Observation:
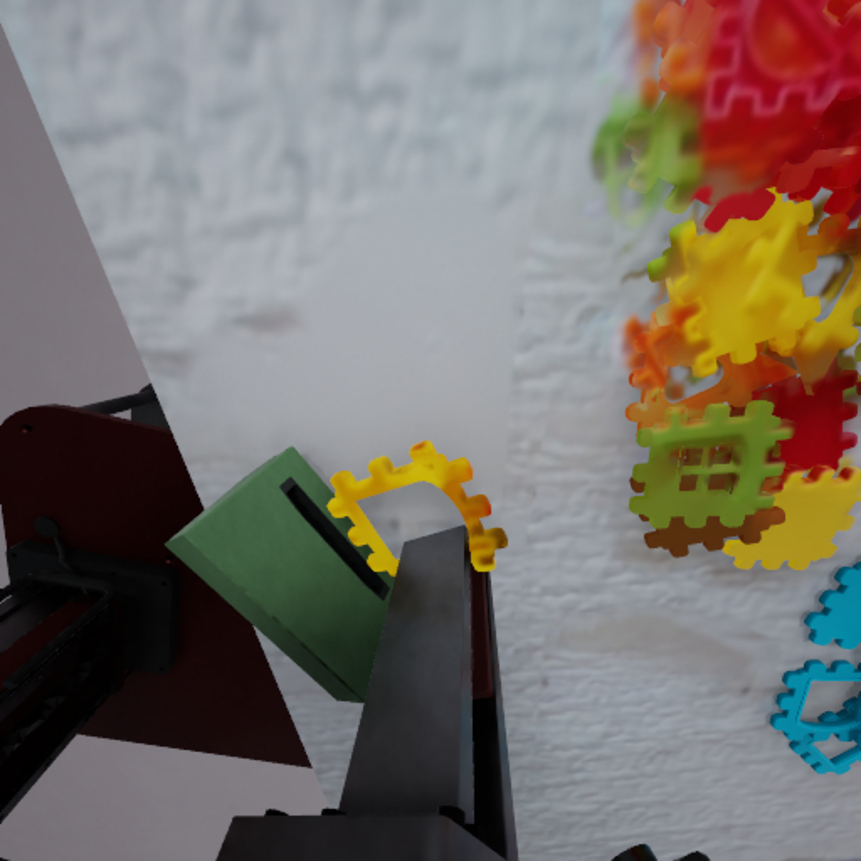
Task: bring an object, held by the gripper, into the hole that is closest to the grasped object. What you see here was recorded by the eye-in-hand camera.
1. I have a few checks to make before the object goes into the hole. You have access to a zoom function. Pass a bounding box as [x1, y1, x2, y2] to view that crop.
[240, 400, 530, 690]
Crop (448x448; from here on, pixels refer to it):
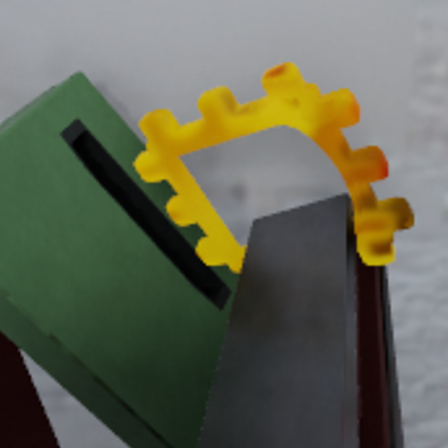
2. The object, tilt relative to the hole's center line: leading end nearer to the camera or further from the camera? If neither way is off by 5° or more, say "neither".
nearer
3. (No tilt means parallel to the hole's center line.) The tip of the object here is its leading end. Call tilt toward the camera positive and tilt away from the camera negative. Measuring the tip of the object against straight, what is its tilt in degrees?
+12°
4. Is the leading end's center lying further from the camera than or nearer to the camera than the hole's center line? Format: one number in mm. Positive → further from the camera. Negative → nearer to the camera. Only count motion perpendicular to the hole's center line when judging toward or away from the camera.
-0.3
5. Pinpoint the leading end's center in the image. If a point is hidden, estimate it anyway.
(172, 213)
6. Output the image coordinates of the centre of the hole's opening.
(151, 220)
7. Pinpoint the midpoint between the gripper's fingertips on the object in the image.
(319, 241)
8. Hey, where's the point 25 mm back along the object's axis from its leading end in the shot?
(261, 190)
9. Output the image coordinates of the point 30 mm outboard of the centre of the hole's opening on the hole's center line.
(237, 195)
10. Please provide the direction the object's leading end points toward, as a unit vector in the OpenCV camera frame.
[-0.88, 0.32, 0.36]
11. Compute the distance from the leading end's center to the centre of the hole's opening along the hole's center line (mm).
8.5
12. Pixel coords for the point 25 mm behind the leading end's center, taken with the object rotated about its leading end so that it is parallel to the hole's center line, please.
(247, 191)
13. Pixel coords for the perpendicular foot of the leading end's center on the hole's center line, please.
(173, 214)
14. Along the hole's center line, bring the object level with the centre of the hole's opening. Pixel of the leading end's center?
(150, 219)
